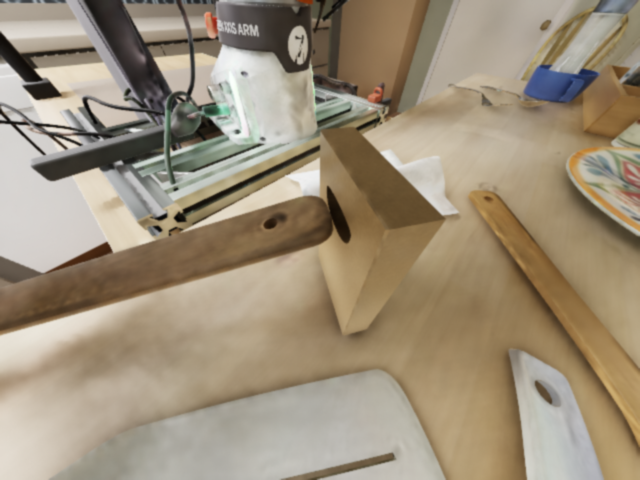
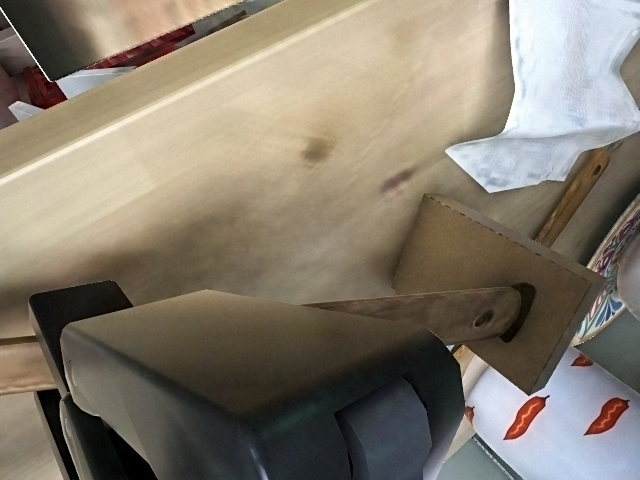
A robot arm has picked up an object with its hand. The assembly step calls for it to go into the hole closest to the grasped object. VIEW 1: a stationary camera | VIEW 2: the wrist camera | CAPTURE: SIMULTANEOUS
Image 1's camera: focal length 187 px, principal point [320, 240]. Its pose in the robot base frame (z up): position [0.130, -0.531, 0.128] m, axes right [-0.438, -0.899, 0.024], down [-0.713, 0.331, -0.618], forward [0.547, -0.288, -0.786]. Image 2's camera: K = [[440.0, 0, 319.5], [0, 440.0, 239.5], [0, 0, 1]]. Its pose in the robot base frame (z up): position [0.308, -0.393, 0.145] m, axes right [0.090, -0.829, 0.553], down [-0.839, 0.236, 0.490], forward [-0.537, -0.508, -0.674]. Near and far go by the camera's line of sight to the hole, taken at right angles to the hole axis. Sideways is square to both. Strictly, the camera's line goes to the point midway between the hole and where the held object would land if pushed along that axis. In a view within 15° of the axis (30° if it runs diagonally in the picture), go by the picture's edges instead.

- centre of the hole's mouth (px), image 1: [336, 215]
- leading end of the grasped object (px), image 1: [329, 215]
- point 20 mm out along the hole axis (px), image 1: [290, 223]
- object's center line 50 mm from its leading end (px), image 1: [215, 249]
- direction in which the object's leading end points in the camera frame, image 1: [0.96, -0.29, 0.04]
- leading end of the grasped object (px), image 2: [509, 310]
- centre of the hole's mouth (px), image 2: [511, 310]
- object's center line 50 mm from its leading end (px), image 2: [427, 318]
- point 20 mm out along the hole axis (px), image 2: [487, 317]
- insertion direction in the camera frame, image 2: [0.79, -0.06, 0.61]
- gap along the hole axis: 2.9 mm
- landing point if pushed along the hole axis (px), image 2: [512, 309]
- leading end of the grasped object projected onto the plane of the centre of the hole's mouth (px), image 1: [336, 214]
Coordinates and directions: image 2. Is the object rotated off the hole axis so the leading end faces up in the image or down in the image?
down
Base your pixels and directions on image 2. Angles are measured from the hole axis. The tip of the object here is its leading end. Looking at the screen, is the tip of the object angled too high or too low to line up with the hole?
Too low
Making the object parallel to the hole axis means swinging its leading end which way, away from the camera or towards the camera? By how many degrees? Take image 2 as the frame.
away, 6 degrees
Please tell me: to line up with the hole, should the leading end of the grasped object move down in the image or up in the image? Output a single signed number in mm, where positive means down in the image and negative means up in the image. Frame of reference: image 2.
+0.4
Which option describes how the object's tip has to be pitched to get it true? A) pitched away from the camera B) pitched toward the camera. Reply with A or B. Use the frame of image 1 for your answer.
A
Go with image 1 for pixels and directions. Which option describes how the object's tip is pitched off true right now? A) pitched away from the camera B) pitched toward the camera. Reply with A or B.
B
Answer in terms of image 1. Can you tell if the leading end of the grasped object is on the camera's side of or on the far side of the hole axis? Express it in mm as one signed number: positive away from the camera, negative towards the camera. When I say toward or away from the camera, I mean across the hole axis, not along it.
+0.4
